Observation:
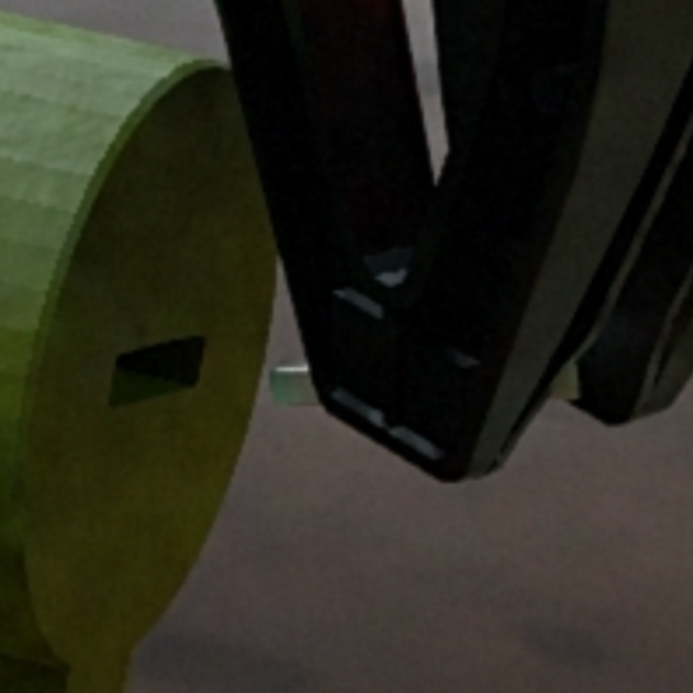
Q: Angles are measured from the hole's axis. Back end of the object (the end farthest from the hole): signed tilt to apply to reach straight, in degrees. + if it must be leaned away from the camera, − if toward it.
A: -2.2°

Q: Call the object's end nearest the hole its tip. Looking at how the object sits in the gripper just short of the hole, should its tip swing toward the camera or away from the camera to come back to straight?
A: Its tip should swing 2.2° away from the camera.

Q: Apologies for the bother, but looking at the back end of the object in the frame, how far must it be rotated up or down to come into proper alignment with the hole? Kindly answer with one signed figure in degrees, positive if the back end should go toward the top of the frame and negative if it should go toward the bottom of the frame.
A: -14.4°

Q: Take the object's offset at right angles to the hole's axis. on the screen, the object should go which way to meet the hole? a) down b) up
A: a

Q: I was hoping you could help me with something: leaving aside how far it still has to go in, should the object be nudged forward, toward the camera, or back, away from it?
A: forward
